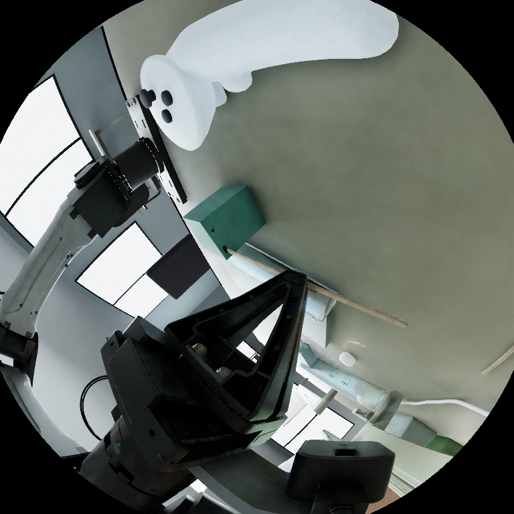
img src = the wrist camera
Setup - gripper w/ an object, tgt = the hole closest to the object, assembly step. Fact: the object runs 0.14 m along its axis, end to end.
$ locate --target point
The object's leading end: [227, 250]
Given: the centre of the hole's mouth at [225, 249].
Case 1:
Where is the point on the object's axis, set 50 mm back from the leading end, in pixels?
[272, 269]
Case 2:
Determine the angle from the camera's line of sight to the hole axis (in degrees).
33 deg
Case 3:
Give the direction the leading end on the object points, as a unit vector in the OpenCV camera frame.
[-0.71, -0.28, 0.65]
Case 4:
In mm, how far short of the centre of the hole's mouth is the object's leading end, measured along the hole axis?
3.1 mm
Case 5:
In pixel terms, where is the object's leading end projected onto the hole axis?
[227, 250]
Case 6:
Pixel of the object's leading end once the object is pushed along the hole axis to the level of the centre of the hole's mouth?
[225, 249]
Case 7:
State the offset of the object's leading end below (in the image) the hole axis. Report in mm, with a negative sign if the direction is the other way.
0.2
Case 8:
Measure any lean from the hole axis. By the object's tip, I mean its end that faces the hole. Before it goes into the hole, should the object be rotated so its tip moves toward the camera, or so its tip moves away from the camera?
It should be rotated so its tip moves away from the camera.
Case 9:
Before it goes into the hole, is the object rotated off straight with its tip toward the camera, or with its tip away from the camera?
It's rotated with its tip toward the camera.
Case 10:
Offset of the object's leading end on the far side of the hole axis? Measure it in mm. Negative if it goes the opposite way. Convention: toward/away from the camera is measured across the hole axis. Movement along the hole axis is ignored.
0.1
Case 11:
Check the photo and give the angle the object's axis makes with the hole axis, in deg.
7 deg
